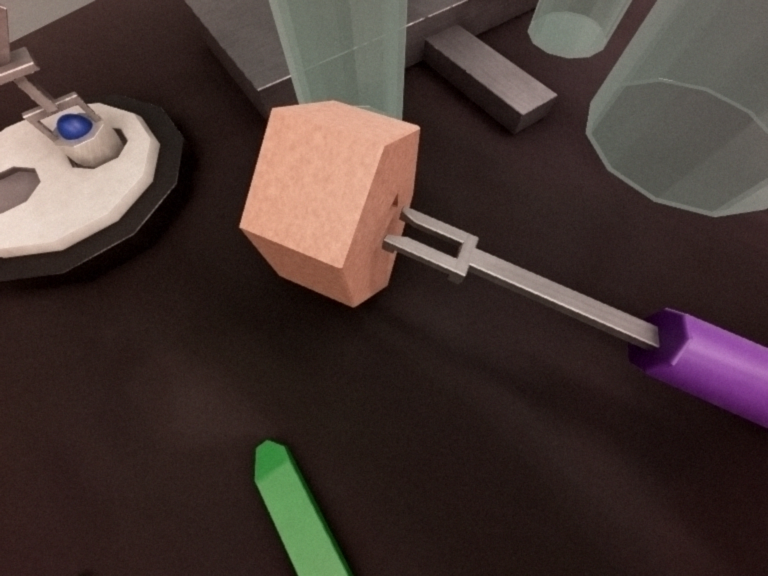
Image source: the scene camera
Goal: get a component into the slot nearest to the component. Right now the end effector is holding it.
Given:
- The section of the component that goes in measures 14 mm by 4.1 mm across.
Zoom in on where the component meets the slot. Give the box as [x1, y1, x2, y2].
[280, 100, 580, 400]
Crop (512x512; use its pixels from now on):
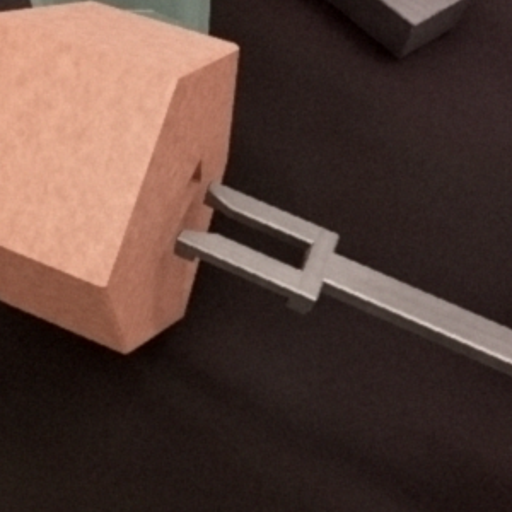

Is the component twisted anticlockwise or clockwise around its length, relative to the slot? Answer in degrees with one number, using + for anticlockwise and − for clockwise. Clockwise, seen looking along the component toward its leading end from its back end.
-12

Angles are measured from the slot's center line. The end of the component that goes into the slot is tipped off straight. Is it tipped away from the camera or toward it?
toward

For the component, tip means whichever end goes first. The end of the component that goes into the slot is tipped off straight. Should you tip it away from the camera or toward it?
away

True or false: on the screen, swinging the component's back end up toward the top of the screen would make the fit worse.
False

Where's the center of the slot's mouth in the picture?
[180, 208]

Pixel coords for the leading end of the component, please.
[192, 216]

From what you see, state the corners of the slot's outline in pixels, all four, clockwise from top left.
[201, 156], [200, 182], [159, 260], [157, 239]

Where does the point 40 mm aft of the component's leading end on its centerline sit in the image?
[437, 323]

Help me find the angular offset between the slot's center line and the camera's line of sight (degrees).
76°

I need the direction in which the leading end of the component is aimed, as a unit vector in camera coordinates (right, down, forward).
[-0.90, -0.42, 0.10]

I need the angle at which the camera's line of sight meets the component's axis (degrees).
81°

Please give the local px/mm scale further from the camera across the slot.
1.6

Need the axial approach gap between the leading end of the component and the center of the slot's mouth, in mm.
2.3 mm

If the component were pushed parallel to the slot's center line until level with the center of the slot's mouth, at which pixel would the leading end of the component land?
[179, 211]
